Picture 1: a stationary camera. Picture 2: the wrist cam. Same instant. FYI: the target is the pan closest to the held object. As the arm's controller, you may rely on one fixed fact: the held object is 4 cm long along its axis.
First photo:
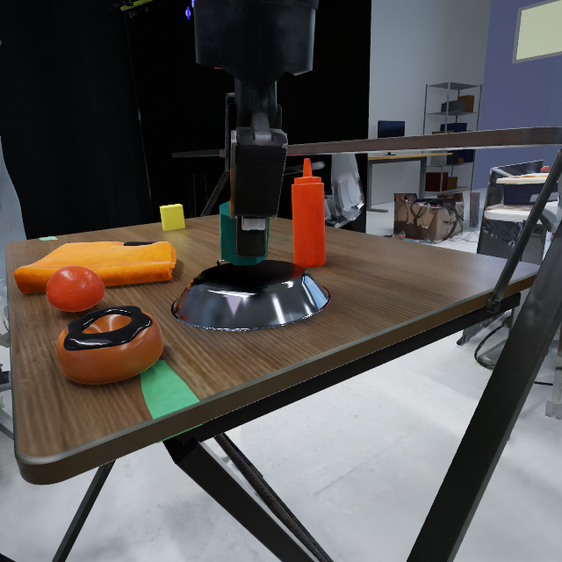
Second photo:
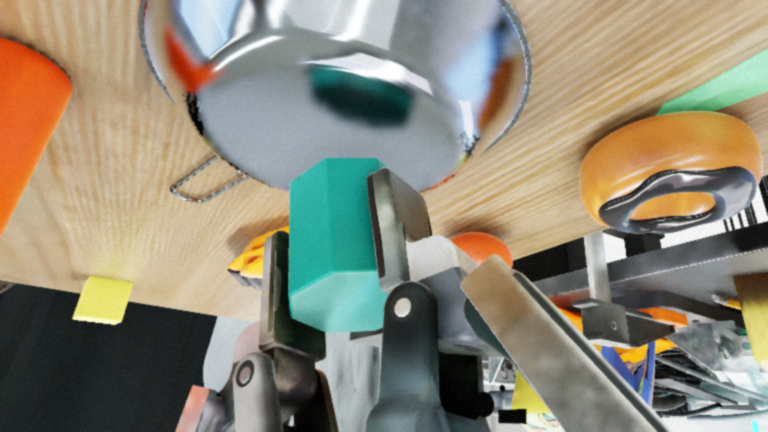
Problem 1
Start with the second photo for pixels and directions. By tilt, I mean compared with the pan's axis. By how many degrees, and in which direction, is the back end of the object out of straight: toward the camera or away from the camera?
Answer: 14°, toward the camera

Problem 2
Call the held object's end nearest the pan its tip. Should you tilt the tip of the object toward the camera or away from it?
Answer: toward

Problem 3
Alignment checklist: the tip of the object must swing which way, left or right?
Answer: right

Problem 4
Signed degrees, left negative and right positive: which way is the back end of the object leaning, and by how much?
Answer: +9°

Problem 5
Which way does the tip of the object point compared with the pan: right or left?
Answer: Left

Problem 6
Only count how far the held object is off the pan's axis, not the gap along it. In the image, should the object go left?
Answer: Yes
